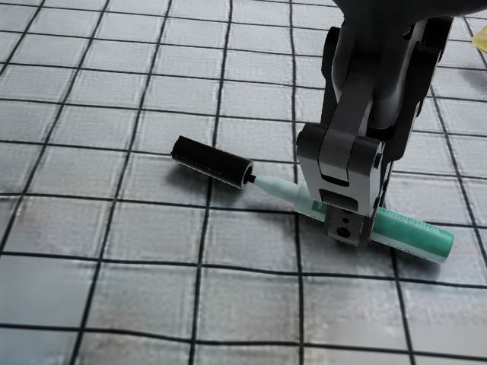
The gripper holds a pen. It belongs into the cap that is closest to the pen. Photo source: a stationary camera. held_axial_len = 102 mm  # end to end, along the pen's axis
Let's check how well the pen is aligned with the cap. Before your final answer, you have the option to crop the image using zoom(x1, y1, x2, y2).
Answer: zoom(220, 120, 320, 220)
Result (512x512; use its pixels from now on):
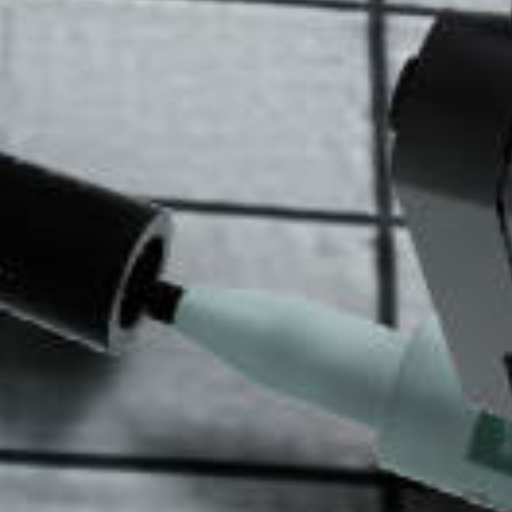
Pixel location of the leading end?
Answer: [153, 298]
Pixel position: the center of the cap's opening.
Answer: [141, 282]
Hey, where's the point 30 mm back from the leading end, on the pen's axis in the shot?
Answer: [432, 398]
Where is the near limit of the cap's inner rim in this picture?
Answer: [128, 277]
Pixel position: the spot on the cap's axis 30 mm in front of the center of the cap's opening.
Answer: [415, 387]
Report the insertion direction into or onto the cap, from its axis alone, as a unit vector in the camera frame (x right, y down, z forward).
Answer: [-0.90, -0.35, 0.26]
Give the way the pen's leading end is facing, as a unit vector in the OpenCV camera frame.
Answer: [-0.91, -0.33, 0.27]
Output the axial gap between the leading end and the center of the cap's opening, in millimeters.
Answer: 2.2 mm
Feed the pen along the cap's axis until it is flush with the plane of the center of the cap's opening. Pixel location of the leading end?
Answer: [134, 290]
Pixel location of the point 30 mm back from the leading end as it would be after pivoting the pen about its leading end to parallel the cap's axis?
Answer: [429, 404]
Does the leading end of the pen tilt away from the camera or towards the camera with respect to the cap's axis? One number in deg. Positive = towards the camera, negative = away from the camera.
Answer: -0.1
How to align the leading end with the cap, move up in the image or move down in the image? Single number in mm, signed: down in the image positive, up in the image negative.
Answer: -1.0
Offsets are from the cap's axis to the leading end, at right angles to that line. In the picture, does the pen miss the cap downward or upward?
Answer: It misses downward in the picture.
